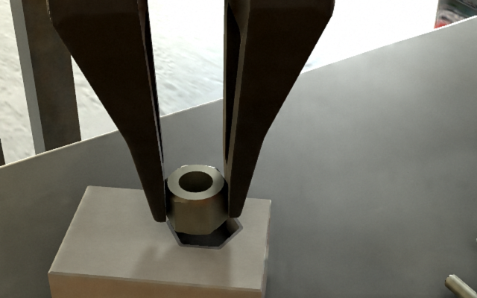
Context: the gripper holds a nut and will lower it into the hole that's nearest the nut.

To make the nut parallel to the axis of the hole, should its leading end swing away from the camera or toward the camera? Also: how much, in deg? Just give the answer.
2° toward

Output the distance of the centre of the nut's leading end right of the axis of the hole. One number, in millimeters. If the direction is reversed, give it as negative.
-2.3

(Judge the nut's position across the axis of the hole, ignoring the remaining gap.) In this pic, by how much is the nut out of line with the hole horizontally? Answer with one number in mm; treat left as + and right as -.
+2.3 mm

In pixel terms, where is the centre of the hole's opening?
[204, 224]

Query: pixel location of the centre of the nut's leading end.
[196, 216]

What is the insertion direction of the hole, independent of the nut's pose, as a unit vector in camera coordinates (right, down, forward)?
[-0.02, 0.83, 0.56]

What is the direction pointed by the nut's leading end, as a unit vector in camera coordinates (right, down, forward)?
[-0.01, 0.81, 0.58]

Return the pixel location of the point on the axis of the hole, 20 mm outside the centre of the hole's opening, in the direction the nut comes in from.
[204, 172]

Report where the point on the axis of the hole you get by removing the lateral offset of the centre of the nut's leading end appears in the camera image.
[204, 213]

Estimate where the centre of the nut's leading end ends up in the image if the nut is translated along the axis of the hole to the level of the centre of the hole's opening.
[197, 227]

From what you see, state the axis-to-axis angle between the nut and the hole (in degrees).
2
